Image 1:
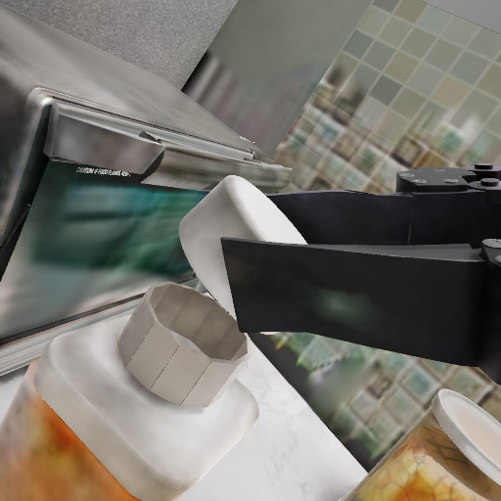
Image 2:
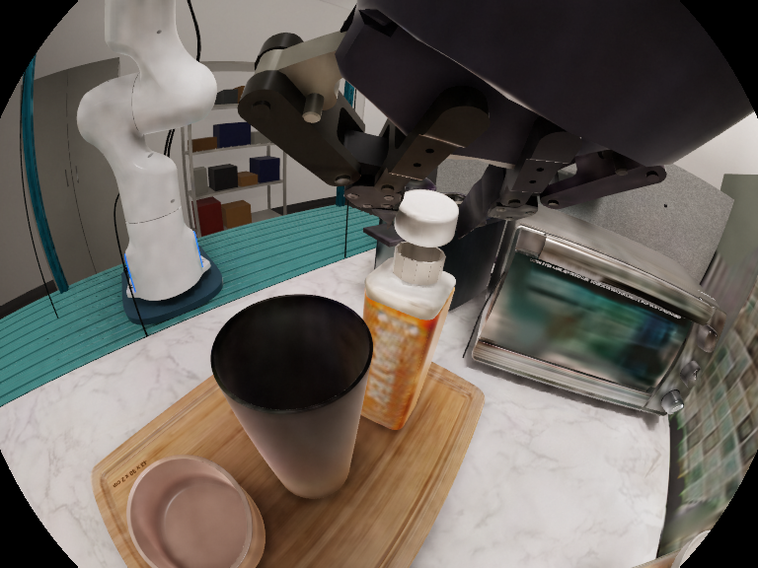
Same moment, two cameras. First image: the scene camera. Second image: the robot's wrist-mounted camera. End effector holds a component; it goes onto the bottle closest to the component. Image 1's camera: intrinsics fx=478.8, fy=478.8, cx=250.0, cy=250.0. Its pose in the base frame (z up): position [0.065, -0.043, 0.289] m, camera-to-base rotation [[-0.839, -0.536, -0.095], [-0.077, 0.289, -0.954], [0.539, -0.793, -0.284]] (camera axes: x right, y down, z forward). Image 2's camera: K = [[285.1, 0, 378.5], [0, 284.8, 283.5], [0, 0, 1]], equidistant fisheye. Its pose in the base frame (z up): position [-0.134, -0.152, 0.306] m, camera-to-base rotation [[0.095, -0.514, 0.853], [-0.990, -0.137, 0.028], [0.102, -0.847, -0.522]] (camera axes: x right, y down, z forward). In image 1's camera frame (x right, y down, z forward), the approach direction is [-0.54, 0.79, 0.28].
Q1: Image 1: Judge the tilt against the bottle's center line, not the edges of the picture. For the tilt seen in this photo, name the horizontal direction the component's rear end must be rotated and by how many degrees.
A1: Left, 14.8°
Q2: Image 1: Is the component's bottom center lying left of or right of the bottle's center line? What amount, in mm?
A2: 0 mm
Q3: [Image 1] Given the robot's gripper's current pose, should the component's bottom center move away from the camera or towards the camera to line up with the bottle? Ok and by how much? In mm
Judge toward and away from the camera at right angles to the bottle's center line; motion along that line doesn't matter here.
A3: 0 mm
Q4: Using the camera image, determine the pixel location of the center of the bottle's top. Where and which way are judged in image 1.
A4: [200, 320]
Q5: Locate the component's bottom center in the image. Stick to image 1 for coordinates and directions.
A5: [230, 275]
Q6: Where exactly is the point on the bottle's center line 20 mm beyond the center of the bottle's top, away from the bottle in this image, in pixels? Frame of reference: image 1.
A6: [236, 268]
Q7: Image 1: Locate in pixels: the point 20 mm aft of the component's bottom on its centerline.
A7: [281, 232]
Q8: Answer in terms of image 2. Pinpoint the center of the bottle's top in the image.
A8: [420, 251]
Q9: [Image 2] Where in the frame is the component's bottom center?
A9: [424, 229]
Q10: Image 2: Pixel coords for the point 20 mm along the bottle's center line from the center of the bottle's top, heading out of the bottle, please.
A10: [425, 225]
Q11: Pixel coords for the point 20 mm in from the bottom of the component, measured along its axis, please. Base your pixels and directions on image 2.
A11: [428, 204]
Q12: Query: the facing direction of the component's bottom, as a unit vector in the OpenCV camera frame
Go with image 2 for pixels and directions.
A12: [-0.05, 0.69, 0.72]
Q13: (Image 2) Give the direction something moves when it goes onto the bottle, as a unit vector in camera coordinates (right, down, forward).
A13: [-0.10, 0.85, 0.52]
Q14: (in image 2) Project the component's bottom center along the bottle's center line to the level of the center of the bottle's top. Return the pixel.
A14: [420, 251]
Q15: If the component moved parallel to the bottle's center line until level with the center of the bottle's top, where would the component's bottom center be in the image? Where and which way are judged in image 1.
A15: [200, 320]
